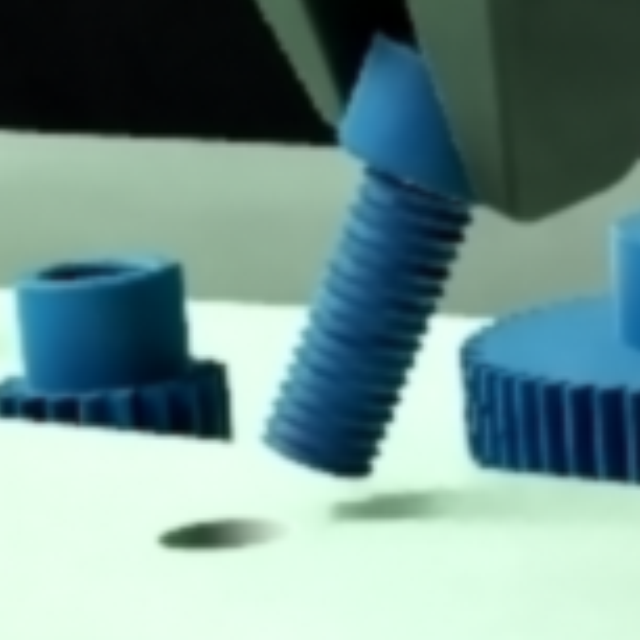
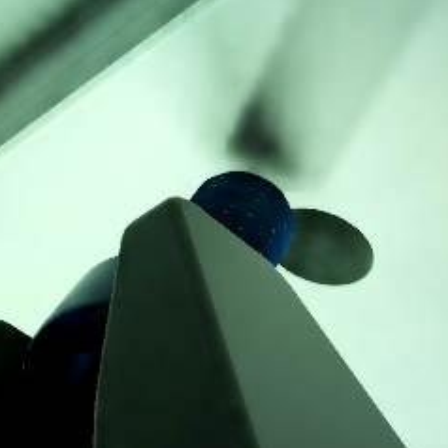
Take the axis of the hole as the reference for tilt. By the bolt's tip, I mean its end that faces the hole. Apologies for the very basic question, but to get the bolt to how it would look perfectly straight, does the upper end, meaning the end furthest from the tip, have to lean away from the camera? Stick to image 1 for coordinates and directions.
Yes
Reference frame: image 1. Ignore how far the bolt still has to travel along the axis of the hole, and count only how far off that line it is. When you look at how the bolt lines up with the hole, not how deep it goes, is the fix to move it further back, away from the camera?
No
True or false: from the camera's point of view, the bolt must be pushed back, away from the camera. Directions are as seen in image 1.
False
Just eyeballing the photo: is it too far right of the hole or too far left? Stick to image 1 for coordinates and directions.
It's too far right.
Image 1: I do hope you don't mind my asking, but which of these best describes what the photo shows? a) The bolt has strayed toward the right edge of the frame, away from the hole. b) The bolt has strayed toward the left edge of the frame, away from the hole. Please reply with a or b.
a
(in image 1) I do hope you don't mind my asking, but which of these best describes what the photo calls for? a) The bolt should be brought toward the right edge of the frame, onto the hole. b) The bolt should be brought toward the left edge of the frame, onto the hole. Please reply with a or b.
b
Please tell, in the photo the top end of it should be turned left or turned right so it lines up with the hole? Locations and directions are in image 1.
left
